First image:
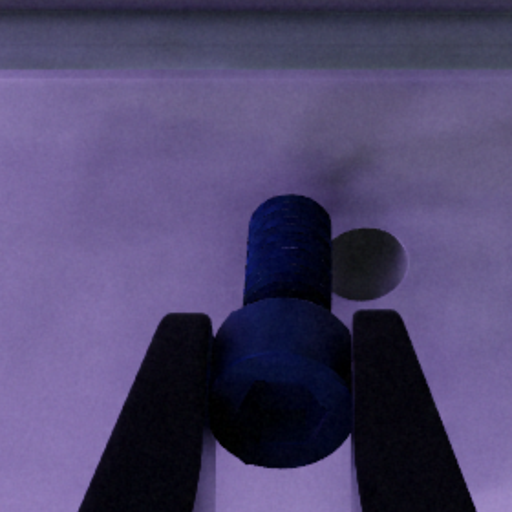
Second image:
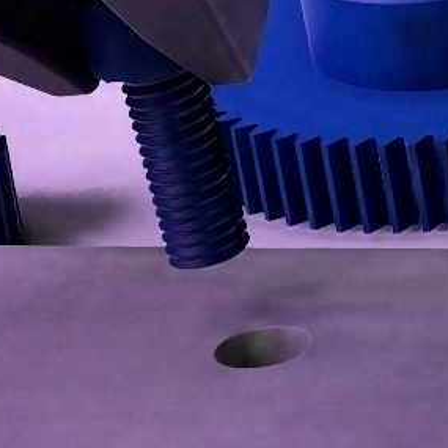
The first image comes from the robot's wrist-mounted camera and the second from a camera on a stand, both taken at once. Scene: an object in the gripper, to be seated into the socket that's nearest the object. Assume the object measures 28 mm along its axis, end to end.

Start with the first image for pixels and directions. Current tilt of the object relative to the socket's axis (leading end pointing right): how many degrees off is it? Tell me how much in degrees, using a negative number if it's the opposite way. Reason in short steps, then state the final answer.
Leading end at (290, 225)
20 mm back along its center line: (283, 349)
If it were straight, that would be at (300, 348)
The difference has a component of 17.2 px left
At about 11.47 px/mm, that's 17.2 / 11.47 = 1.5 mm
Its back end leans asin(1.5 / 20) = 4° that way, so its leading end points right
Answer: 4

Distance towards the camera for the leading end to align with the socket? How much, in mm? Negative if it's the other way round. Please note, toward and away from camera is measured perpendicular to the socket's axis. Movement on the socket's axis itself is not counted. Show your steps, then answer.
The first image: leading end at (290, 225), socket at (364, 265)
The second image: leading end at (209, 251), socket at (262, 346)
Let g be the gap along the axis, d the offset away from the first image's camera, and s the offset to the right in the first image
s ≈ -6.9 mm
In the first image it looks -5.0 mm out along the axis: 0.57 g + 0.82 d + 0.03 s = -5.0
In the second image it looks 9.7 mm out along the axis: 0.92 g - 0.38 d - 0.13 s = 9.7
Solving: g = 5.6 mm, d = -9.7 mm
Answer: -9.7

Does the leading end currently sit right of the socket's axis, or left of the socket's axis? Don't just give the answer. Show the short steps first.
Leading end at (290, 225), socket at (364, 265)
Gap along the axis ≈ 5.7 mm
Pushed straight in, it lands at (287, 195)
Its miss has a component of 67.3 px left
Scale that way ≈ 9.74 px/mm
Offset = 67.3 / 9.74 = 6.9 mm
Answer: Left

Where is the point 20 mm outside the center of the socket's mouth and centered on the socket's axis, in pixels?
(382, 384)

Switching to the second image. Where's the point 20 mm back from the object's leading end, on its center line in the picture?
(158, 58)

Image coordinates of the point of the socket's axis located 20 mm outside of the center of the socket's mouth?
(226, 150)

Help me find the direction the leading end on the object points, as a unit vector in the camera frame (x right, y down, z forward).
[0.23, 0.91, 0.34]

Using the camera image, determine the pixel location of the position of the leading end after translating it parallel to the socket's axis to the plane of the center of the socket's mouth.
(219, 305)

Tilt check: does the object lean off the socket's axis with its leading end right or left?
Right

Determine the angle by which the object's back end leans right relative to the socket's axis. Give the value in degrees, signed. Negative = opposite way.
-4
